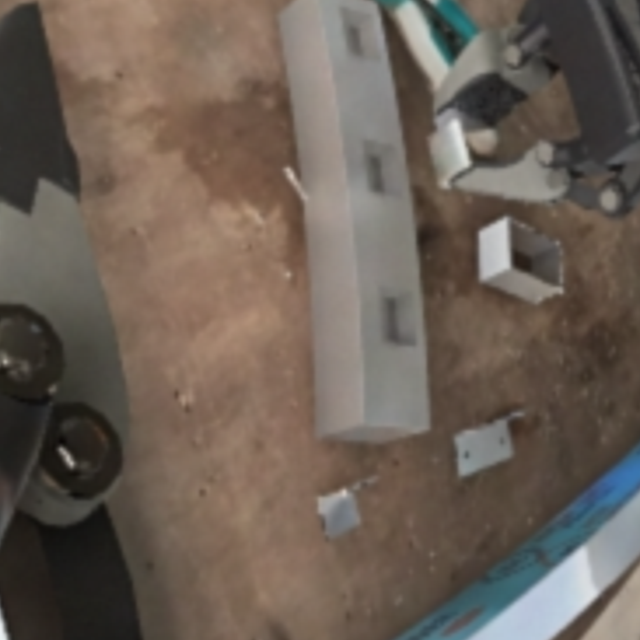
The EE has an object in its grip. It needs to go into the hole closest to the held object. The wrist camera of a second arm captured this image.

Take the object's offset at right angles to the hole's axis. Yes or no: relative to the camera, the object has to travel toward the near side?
Yes
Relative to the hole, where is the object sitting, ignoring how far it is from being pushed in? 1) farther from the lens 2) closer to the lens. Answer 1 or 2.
1
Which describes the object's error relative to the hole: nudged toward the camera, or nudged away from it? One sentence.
It's nudged away from the camera.
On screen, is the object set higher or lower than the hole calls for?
lower
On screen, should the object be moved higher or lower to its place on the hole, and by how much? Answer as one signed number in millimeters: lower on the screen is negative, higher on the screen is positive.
+12 mm
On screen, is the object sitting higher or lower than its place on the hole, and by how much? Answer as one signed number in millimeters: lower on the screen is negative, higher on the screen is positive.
-12 mm
